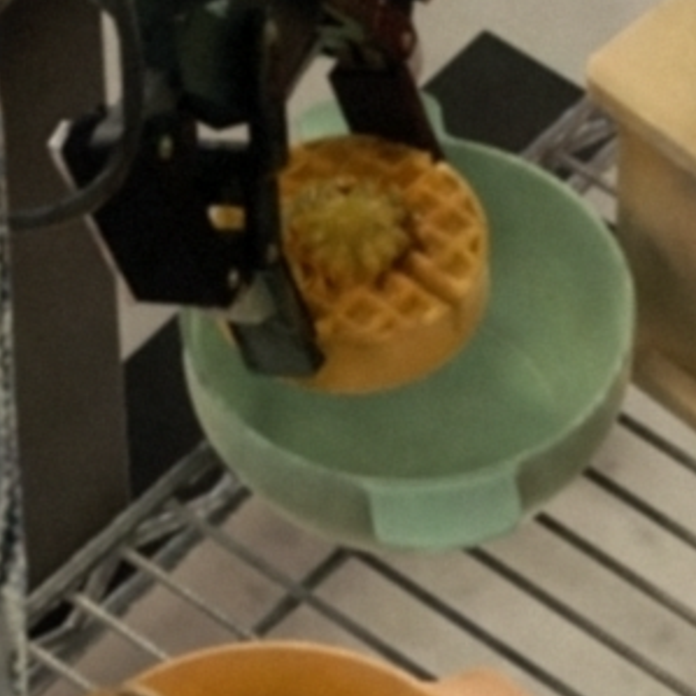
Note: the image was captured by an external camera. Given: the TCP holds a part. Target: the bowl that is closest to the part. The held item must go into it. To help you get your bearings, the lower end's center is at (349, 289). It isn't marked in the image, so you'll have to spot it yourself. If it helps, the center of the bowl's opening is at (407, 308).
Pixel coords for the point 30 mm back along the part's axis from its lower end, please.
(350, 215)

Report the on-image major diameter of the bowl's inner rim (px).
435 px

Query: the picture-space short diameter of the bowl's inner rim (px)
334 px

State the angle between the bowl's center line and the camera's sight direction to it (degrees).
40°

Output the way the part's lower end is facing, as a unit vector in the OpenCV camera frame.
[-0.01, 0.66, 0.75]

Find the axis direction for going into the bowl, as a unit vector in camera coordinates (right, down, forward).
[0.00, 0.66, 0.75]

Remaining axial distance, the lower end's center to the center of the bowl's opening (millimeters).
1.9 mm

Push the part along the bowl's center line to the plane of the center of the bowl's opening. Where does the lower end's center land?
(349, 294)

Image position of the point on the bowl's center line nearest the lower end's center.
(407, 303)

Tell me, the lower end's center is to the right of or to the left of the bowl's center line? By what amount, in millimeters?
Left, 15.0 mm

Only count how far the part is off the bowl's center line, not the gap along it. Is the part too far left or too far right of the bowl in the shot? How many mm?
Left, 15.0 mm

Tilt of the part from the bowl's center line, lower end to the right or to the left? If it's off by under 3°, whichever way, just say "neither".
neither

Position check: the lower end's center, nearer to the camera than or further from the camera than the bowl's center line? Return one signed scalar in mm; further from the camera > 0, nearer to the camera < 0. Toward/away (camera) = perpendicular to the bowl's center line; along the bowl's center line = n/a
4.8
